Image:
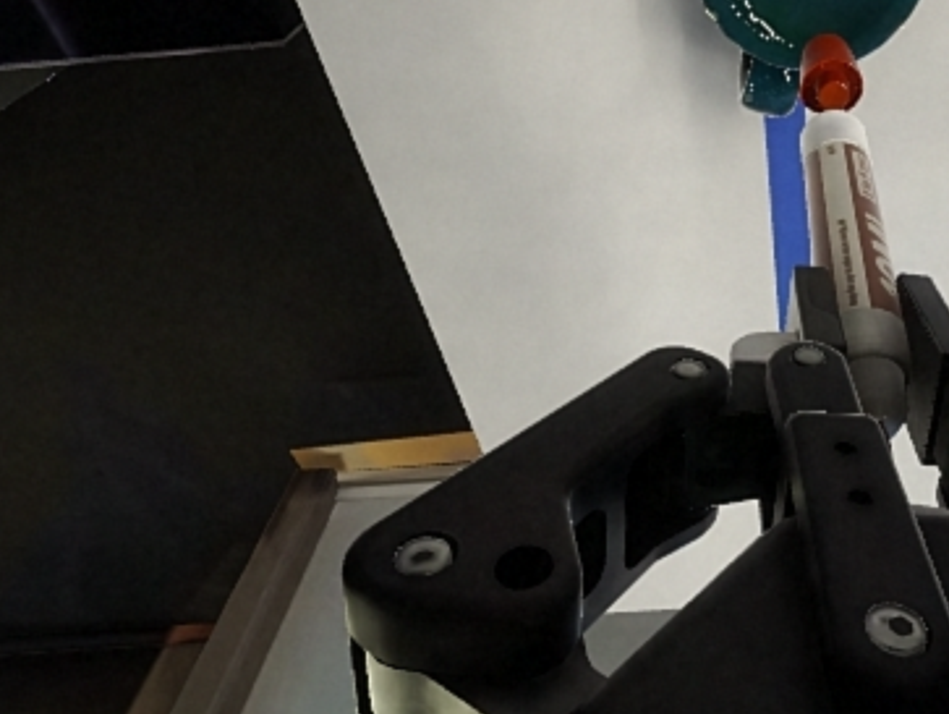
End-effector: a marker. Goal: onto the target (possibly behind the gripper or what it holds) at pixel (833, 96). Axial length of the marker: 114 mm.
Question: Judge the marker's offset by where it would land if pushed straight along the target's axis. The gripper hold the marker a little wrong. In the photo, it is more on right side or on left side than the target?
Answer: Left side

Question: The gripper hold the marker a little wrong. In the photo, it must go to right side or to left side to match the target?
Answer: Right side

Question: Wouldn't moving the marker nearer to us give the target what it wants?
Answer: Yes

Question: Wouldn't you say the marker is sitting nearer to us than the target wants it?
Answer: No

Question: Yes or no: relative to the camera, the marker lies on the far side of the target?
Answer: Yes
